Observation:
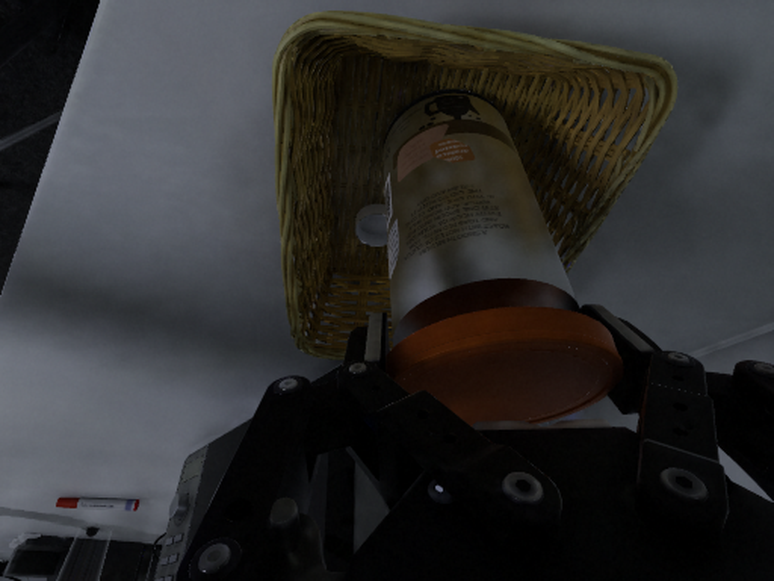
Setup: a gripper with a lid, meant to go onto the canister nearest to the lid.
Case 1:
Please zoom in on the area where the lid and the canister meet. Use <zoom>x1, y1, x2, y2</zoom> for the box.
<zoom>330, 120, 730, 520</zoom>
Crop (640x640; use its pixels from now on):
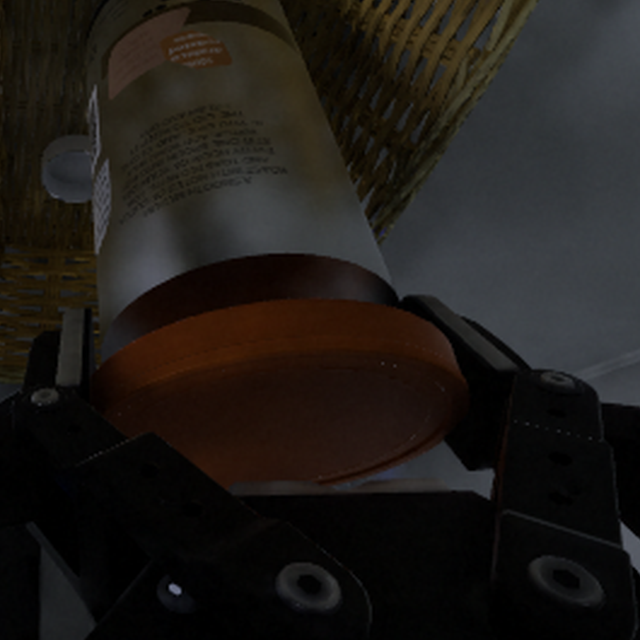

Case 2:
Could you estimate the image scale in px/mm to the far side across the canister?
2.1

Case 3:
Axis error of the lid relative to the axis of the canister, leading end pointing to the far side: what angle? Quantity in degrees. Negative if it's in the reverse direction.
-3

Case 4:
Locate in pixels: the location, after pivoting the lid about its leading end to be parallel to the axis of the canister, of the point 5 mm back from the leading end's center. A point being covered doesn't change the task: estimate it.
(264, 418)

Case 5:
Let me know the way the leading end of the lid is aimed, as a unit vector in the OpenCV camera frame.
[-0.03, -0.81, 0.59]

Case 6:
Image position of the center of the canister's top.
(247, 348)

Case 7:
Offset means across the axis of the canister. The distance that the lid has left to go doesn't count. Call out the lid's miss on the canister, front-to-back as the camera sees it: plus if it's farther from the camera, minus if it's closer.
-12.6 mm

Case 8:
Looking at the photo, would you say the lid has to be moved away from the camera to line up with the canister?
Yes

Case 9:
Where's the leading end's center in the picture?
(260, 396)

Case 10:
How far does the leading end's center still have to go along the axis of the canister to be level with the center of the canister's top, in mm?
19.6 mm

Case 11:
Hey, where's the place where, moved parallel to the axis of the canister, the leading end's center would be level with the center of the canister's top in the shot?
(243, 320)

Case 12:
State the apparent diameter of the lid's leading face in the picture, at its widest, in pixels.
373 px

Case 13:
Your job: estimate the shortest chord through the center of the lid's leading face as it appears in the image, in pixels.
156 px
